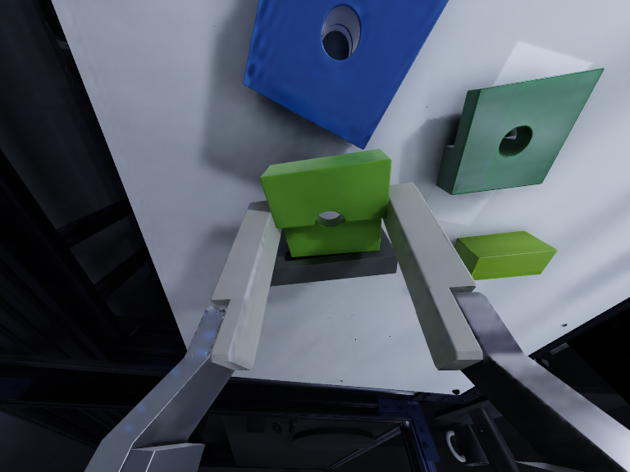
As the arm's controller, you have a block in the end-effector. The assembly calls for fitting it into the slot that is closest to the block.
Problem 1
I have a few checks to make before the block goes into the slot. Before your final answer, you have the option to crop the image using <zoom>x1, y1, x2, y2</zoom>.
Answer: <zoom>220, 120, 400, 300</zoom>
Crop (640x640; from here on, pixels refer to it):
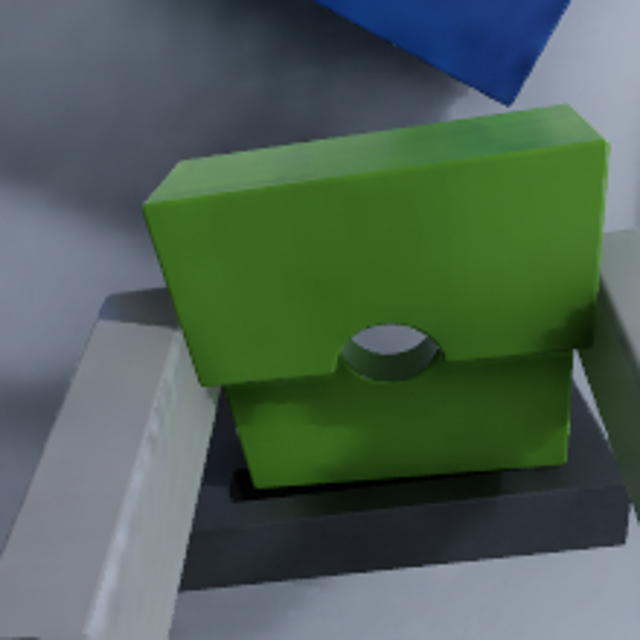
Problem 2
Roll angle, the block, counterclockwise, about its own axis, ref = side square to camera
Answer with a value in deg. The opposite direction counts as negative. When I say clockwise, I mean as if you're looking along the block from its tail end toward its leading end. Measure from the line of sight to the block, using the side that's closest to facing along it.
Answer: -3
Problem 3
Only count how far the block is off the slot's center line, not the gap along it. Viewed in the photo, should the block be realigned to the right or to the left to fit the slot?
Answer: Left
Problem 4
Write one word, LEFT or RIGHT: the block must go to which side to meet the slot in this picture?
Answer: LEFT
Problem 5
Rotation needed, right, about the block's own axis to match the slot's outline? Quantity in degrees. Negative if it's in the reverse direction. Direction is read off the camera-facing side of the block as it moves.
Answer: 3
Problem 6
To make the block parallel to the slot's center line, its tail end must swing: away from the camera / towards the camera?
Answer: Away
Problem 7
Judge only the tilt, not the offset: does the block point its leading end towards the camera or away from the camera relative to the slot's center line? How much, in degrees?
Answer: Away, 2°
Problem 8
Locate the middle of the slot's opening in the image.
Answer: (377, 468)
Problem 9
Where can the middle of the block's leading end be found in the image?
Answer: (405, 460)
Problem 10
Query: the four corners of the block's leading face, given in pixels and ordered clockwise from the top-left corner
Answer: (261, 456), (556, 431), (567, 464), (254, 489)
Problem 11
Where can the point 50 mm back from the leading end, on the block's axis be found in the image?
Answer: (374, 210)
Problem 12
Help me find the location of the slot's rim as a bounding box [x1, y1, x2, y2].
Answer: [226, 434, 538, 503]
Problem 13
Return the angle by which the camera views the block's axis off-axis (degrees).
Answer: 50°
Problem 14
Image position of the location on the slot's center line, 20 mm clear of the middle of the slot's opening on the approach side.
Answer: (364, 383)
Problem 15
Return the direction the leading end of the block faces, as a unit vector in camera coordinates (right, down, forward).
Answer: [0.15, 0.80, 0.58]
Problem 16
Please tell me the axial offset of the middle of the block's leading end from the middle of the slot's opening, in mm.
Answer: 1.4 mm
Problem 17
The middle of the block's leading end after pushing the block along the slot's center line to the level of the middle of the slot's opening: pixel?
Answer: (405, 465)
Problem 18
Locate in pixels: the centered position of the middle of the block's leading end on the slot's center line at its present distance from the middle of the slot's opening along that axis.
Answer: (377, 463)
